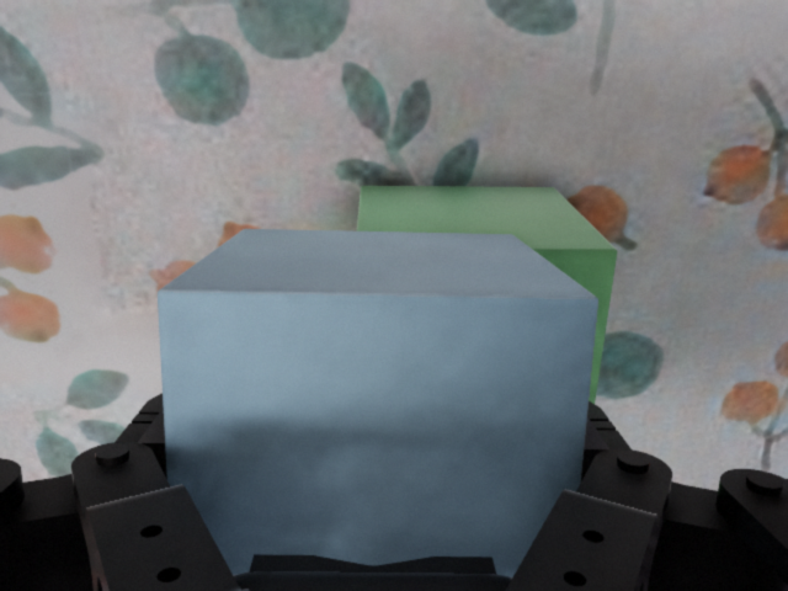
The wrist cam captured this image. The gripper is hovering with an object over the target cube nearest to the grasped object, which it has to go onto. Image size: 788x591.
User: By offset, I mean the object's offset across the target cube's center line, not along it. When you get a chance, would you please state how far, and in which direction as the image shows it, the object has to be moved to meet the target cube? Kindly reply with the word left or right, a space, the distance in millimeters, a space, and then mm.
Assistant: right 27.5 mm
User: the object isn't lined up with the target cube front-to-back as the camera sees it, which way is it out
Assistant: forward, toward the camera
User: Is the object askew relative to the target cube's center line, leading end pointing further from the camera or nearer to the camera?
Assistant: Further
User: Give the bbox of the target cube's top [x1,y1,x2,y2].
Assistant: [352, 245, 619, 471]
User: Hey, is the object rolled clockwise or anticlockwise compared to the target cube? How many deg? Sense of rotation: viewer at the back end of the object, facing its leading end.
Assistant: Clockwise, 1 degree
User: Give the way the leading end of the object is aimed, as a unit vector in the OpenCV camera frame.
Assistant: [-0.02, -0.24, 0.97]
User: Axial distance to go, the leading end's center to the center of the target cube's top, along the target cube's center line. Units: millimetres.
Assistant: 7.9 mm
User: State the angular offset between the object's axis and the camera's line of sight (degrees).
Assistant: 19 degrees
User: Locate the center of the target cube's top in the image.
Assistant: (478, 367)
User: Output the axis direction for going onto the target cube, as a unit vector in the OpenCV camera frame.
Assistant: [-0.02, -0.37, 0.93]
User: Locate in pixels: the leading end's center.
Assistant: (376, 360)
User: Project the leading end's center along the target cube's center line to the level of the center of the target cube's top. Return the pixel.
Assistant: (376, 347)
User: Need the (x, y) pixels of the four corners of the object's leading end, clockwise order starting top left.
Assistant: (242, 227), (513, 233), (497, 481), (248, 478)
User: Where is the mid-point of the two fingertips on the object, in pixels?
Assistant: (375, 413)
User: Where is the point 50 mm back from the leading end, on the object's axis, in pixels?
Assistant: (374, 445)
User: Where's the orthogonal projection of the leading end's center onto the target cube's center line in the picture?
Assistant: (482, 380)
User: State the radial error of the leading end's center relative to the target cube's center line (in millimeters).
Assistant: 29.5 mm
